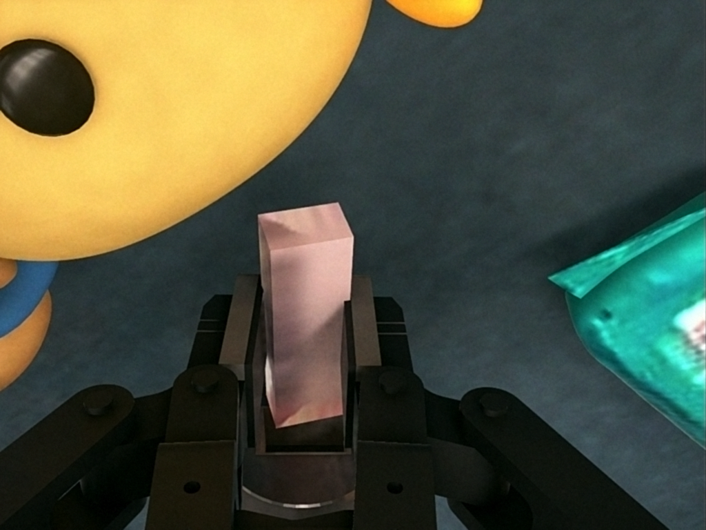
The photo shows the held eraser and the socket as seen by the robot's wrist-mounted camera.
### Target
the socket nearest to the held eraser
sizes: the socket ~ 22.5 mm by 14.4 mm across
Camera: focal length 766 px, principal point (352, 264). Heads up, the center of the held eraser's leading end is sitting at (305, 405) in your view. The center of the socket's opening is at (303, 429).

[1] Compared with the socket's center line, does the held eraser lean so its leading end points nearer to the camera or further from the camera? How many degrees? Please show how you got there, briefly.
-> If it were straight, the held eraser would be seen about 39° from end-on
It's seen about 33° from end-on
Its back end leans 39 - 33 = 6° nearer to the camera, so its leading end points further from the camera
=> further, 6°

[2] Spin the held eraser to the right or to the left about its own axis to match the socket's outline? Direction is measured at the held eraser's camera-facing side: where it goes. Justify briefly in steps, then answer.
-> Across its leading end, its midline runs from (271, 413) to (338, 397)
Matched to the socket, that would run from (270, 405) to (340, 406)
So it's rolled about 16° to the right
=> left

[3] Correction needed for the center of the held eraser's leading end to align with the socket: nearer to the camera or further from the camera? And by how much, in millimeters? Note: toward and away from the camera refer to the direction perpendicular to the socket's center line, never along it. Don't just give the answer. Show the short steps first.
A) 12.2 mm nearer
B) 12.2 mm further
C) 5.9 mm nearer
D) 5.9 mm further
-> Leading end at (305, 405), socket at (303, 429)
Gap along the axis ≈ 2.7 mm
Pushed straight in, it lands at (305, 411)
Its miss has a component of 17.5 px further from the camera
Scale that way ≈ 2.99 px/mm
Offset = 17.5 / 2.99 = 5.9 mm
=> C

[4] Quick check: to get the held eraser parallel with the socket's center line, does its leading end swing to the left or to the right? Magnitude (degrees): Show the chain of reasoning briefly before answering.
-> Leading end at (305, 405)
50 mm back along its center line: (307, 280)
If it were straight, that would be at (302, 263)
The difference has a component of 4.2 px to the right
At about 4.47 px/mm, that's 4.2 / 4.47 = 0.9 mm
Its back end leans asin(0.9 / 50) = 1° that way, so its leading end points to the left
=> right, 1°

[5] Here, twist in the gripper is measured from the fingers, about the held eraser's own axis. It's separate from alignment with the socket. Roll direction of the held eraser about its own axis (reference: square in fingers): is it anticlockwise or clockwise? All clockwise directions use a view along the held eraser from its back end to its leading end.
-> anticlockwise
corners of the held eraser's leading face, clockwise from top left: (266, 397), (333, 381), (344, 414), (275, 430)
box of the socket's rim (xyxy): [259, 408, 346, 452]
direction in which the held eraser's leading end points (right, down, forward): [-0.05, 0.69, 0.72]
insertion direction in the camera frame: [-0.03, 0.76, 0.65]
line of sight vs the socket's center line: 38°
